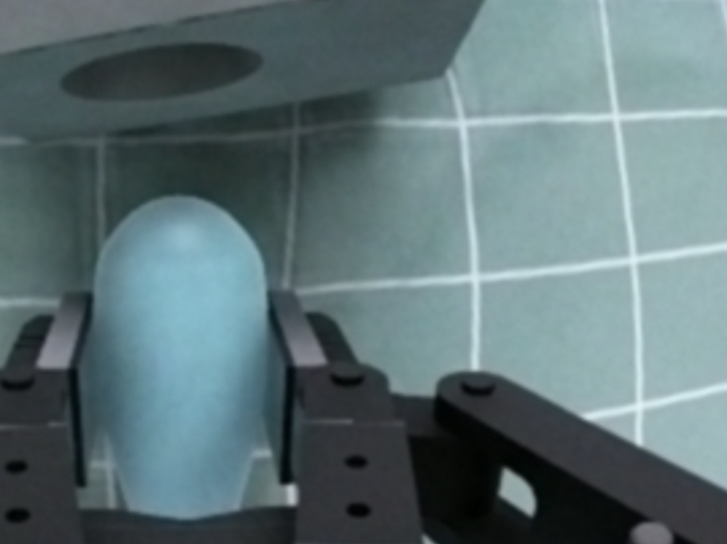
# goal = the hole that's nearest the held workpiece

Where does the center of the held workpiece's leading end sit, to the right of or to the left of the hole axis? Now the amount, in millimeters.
0.1 mm right
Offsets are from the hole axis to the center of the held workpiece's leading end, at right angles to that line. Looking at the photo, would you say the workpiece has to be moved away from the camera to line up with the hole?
No
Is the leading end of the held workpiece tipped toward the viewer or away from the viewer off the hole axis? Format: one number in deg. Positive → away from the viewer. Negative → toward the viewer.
-2.8
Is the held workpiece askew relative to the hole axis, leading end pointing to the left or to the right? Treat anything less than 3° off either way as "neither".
right
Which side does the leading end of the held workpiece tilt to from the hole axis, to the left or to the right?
right
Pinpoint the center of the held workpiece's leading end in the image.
(177, 196)
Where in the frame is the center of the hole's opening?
(162, 75)
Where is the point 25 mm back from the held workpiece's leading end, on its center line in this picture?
(180, 333)
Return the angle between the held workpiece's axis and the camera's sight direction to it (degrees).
86.2
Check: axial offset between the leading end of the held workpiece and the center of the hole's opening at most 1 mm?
no
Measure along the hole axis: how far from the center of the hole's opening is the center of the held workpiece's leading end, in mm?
21.5 mm
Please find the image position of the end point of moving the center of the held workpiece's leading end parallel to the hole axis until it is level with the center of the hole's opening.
(163, 82)
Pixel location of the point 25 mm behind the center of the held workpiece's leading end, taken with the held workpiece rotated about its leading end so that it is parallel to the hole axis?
(195, 333)
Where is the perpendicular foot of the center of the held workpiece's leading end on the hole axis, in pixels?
(176, 192)
